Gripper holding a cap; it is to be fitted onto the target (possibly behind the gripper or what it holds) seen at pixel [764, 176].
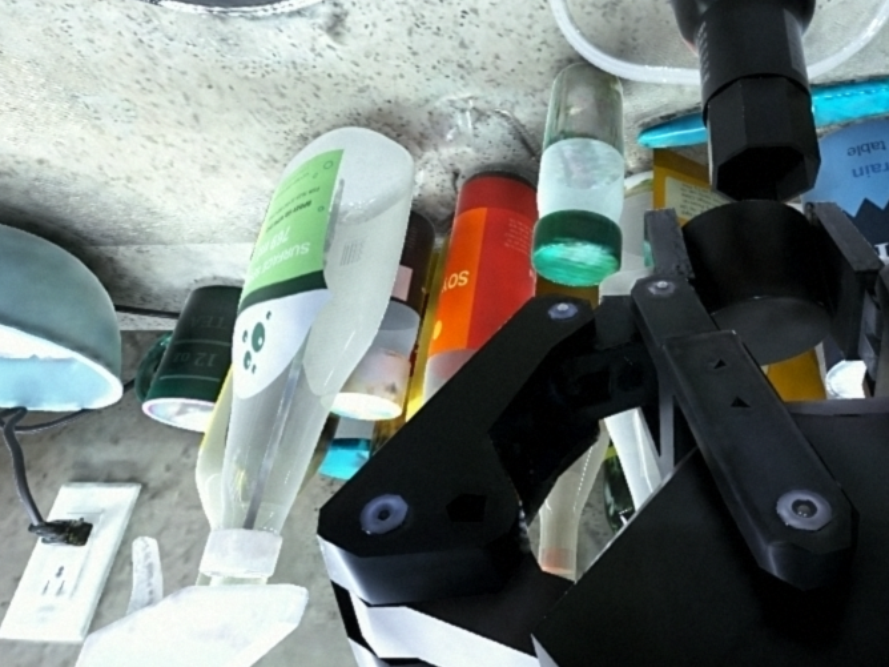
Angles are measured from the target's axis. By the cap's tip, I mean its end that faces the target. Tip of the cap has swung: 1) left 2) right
1

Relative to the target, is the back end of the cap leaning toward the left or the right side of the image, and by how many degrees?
Toward the right side, 5 degrees

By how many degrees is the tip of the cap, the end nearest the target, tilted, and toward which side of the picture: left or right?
5° to the left

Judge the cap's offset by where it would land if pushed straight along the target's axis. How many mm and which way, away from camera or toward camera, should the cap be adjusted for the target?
2.1 mm away from the camera.

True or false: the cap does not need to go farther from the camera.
False

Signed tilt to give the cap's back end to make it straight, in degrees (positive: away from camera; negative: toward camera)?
+4°

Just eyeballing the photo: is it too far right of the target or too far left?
It's too far left.

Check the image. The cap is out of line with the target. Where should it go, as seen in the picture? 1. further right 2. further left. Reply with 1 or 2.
1
